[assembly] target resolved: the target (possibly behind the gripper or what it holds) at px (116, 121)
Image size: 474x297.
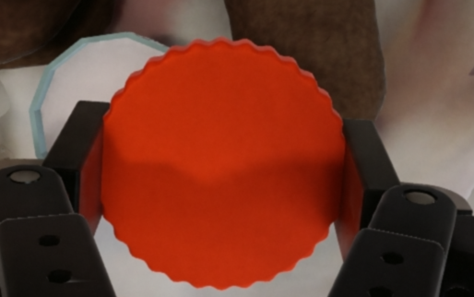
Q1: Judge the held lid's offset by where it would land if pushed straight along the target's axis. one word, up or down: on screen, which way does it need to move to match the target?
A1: up
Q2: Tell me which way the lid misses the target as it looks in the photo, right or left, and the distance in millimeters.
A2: Right, 30.1 millimeters
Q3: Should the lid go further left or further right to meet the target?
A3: left
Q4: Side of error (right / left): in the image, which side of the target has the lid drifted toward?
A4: Right
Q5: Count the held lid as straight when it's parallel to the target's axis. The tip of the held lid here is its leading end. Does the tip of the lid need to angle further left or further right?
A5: Further right
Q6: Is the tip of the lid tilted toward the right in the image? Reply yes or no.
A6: no
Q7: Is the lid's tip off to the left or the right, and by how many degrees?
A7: The left, 4°
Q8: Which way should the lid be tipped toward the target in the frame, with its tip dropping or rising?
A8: dropping
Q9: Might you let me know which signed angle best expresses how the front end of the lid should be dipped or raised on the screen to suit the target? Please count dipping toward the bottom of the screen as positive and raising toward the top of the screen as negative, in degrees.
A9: +8°
